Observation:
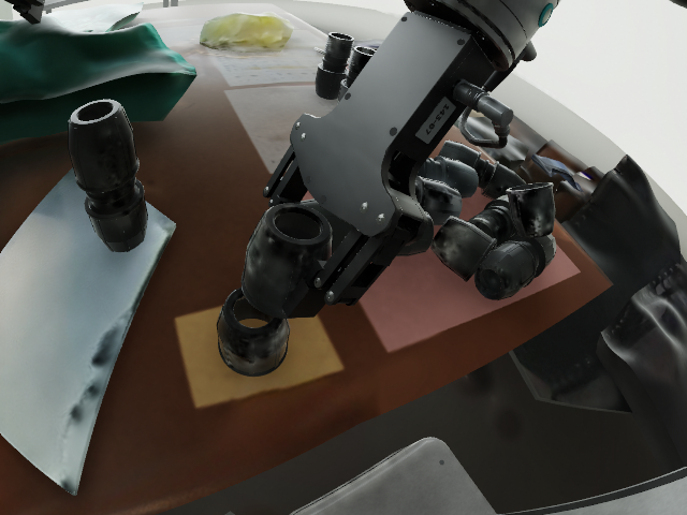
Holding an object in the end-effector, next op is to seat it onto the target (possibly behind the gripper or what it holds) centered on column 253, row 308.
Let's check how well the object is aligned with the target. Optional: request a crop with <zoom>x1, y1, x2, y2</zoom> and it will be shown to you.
<zoom>160, 150, 350, 340</zoom>
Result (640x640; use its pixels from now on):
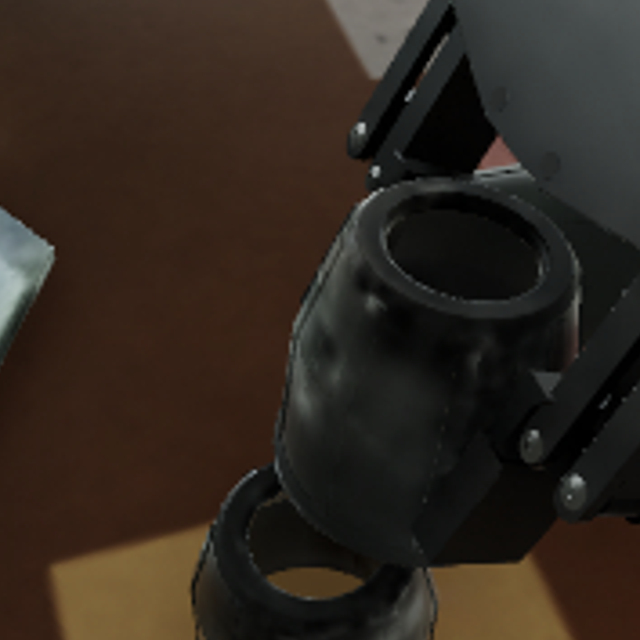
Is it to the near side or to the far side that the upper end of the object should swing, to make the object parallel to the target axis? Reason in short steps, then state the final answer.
Leading end at (410, 457)
30 mm back along its center line: (444, 326)
If it were straight, that would be at (428, 341)
The difference has a component of 17.8 px to the far side
At about 5.0 px/mm, that's 17.8 / 5.0 = 3.6 mm
Its upper end leans asin(3.6 / 30) = 7° that way, so its leading end points to the near side
Answer: near side
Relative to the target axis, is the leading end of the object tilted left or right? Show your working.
Leading end at (410, 457)
30 mm back along its center line: (444, 326)
If it were straight, that would be at (428, 341)
The difference has a component of 14.5 px right
At about 6.64 px/mm, that's 14.5 / 6.64 = 2.2 mm
Its upper end leans asin(2.2 / 30) = 4° that way, so its leading end points left
Answer: left
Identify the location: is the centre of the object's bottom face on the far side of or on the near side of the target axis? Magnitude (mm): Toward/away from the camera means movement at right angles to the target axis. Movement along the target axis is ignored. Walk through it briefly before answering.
Leading end at (410, 457), target at (316, 534)
Gap along the axis ≈ 6.3 mm
Pushed straight on, it lands at (407, 478)
Its miss has a component of 65.5 px to the far side
Scale that way ≈ 4.96 px/mm
Offset = 65.5 / 4.96 = 13.2 mm
Answer: far side, 13.2 mm
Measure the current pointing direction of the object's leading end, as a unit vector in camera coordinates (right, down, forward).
[-0.29, 0.71, 0.64]
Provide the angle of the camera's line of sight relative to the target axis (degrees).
31°
